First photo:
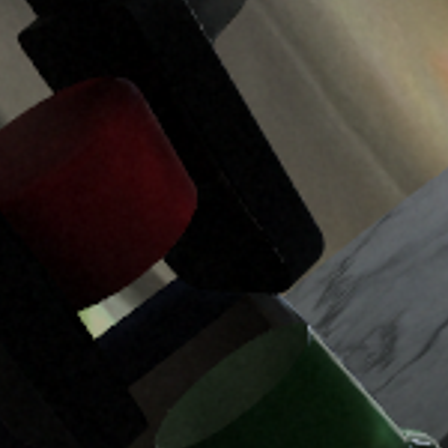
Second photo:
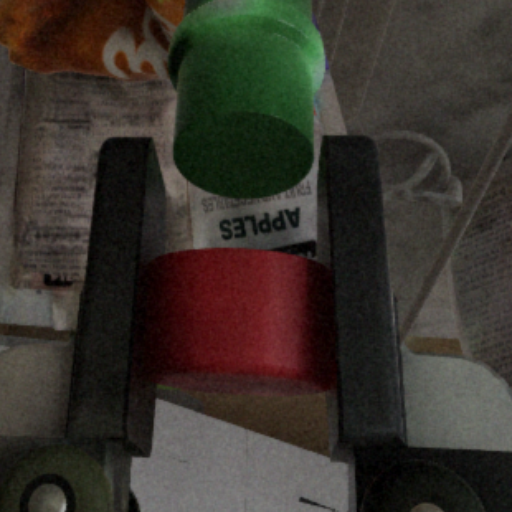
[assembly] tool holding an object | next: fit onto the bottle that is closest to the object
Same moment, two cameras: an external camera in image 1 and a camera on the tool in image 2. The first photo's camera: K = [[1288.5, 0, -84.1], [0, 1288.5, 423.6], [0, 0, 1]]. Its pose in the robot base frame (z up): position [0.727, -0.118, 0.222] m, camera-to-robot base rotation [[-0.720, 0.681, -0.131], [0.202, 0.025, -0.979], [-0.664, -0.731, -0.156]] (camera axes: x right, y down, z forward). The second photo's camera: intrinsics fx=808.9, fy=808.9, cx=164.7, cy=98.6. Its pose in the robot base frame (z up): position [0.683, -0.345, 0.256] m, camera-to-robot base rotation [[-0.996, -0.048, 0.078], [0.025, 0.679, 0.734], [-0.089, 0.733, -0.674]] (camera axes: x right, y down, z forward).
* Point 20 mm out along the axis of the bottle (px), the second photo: (238, 275)
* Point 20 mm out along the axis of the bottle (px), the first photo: (112, 249)
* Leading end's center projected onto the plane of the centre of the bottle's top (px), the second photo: (242, 148)
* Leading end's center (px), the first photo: (99, 247)
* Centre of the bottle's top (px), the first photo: (229, 386)
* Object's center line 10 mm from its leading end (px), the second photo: (235, 351)
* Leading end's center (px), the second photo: (238, 272)
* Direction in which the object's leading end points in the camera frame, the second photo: [0.07, -0.90, 0.43]
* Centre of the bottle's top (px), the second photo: (242, 158)
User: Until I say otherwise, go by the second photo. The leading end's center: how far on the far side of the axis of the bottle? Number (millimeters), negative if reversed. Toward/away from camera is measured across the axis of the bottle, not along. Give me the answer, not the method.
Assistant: -2.3
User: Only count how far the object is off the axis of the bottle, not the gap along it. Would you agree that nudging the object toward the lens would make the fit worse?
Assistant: Yes
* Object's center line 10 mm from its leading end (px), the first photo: (51, 175)
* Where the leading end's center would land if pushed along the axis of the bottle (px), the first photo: (219, 387)
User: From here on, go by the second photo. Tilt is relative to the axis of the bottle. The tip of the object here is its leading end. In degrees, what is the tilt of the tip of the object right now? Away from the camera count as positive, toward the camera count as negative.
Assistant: -17°
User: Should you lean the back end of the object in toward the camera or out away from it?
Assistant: toward
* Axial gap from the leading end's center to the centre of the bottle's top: 20.8 mm
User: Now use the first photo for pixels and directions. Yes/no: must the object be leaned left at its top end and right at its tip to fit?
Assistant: yes
